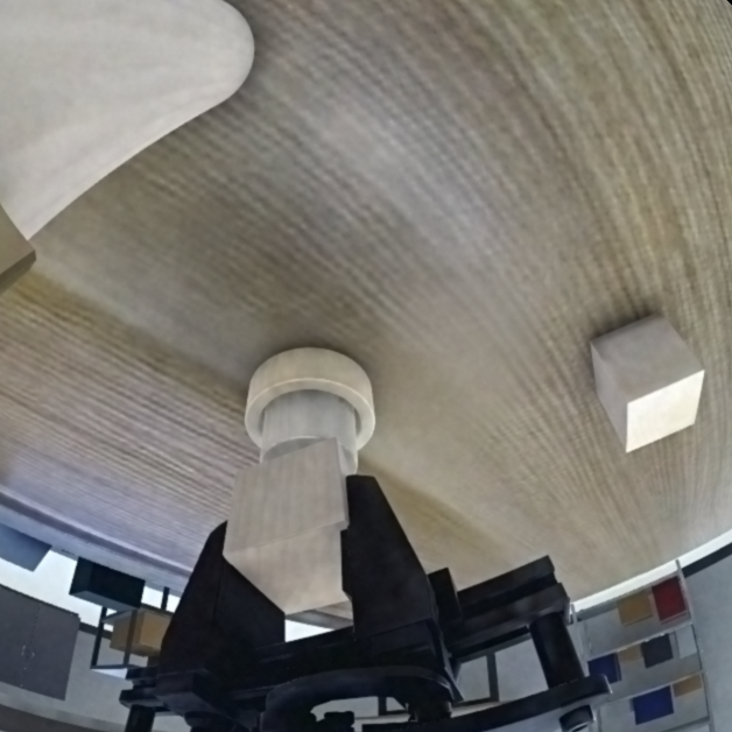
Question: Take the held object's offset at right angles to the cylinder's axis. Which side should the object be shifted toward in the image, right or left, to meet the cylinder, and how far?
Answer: Right, 1 mm

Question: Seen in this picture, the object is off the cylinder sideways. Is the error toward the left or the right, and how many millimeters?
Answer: Toward the left, 1 mm

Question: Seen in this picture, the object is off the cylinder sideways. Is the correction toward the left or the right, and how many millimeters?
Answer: Toward the right, 1 mm

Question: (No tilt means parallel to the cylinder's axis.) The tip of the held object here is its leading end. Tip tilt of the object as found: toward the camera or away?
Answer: As found, the tip is tilted 15.4° away from the camera.

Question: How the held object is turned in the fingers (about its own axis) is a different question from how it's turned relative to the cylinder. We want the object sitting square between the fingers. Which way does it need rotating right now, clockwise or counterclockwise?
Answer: It needs rotating counterclockwise, by 4.7°.

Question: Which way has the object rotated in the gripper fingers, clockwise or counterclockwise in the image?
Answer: Clockwise

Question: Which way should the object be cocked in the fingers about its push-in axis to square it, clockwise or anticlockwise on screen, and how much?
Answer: anticlockwise, 4.7°

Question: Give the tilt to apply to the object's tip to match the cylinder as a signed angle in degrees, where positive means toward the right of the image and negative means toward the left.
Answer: +2.2°

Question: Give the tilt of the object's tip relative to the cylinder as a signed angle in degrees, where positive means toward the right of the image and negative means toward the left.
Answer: -2.2°
